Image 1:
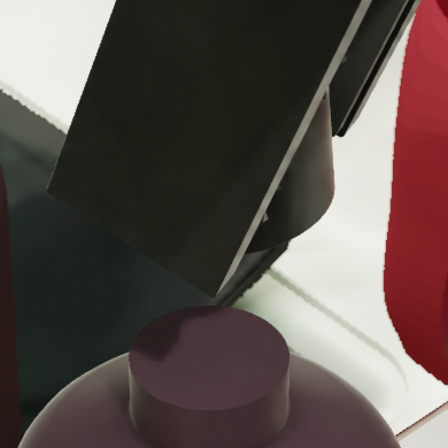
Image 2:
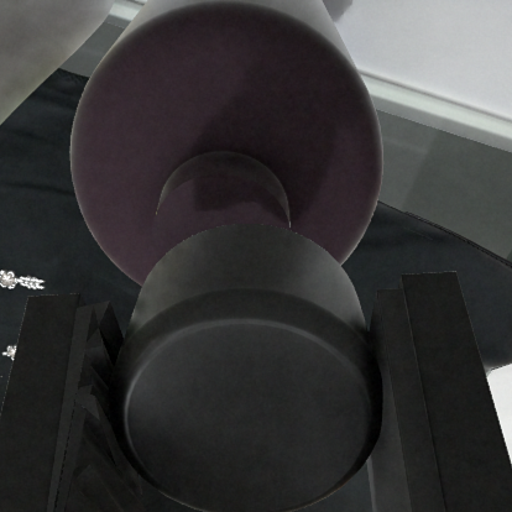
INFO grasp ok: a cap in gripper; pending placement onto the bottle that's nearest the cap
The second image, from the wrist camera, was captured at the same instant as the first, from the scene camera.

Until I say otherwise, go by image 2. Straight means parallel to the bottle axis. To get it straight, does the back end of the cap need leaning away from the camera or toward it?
Away from the camera
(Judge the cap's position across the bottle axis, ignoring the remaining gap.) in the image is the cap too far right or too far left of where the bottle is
too far right
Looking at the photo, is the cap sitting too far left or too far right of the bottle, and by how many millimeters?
Too far right, 5 mm
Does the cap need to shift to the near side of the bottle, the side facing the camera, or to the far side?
far
